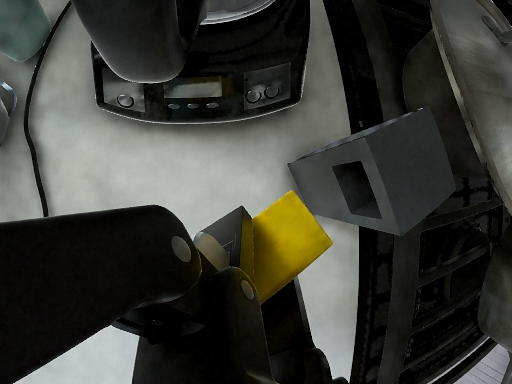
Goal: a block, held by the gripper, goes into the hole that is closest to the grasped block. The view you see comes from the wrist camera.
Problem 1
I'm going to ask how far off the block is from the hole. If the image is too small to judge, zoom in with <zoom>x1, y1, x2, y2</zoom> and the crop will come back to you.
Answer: <zoom>160, 100, 410, 350</zoom>
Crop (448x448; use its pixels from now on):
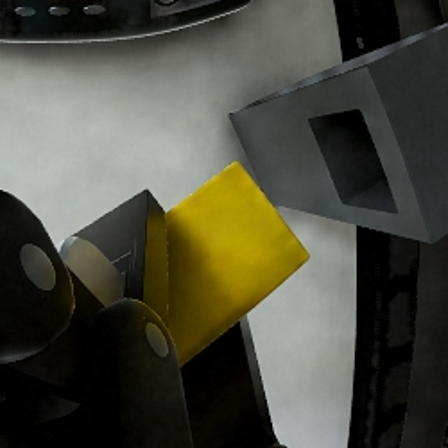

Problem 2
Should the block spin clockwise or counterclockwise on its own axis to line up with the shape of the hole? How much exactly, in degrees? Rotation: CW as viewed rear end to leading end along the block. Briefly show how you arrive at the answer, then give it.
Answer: Across its leading end, its midline runs from [223, 173] to [290, 260]
Matched to the hole, that would run from [227, 171] to [284, 259]
So it's rolled about 14° counterclockwise
Answer: clockwise, 14°

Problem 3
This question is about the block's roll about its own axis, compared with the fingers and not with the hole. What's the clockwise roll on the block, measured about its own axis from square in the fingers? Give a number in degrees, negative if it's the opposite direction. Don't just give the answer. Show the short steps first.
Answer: Across its leading end, its midline runs from [223, 173] to [290, 260]
Square in the fingers, that would run from [233, 172] to [277, 256]
So it's rolled about 27° counterclockwise
Answer: -27

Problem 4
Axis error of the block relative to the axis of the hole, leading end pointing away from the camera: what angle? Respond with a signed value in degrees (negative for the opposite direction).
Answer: 5

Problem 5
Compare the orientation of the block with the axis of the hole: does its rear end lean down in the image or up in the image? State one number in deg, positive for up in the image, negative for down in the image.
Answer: -11

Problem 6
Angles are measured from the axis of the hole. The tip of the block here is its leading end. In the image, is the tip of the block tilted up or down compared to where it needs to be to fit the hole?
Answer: up
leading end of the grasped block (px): [257, 216]
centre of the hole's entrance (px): [350, 162]
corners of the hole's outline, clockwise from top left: [306, 118], [359, 108], [399, 214], [341, 204]
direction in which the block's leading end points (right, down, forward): [0.79, -0.57, 0.25]
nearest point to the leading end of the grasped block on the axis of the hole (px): [256, 215]
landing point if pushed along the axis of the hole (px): [351, 164]
